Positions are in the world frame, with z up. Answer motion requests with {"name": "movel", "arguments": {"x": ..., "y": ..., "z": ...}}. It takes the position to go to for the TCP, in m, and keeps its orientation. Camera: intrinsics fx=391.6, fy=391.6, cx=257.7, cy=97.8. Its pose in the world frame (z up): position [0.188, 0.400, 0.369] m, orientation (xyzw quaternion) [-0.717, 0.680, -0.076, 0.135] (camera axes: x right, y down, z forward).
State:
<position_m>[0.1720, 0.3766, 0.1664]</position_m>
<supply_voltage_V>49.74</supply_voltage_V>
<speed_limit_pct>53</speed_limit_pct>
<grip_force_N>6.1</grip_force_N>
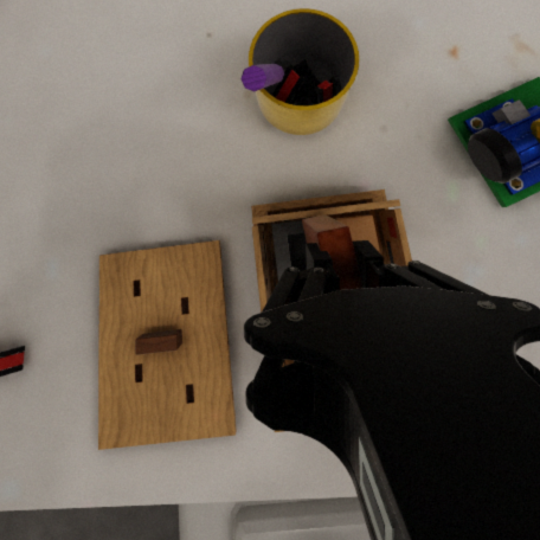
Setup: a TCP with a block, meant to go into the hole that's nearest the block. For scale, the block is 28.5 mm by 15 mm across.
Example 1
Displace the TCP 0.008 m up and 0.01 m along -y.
{"name": "movel", "arguments": {"x": 0.1720, "y": 0.3666, "z": 0.1744}}
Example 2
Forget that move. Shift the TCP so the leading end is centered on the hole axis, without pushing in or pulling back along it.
{"name": "movel", "arguments": {"x": 0.1609, "y": 0.3853, "z": 0.1664}}
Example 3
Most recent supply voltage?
49.74 V
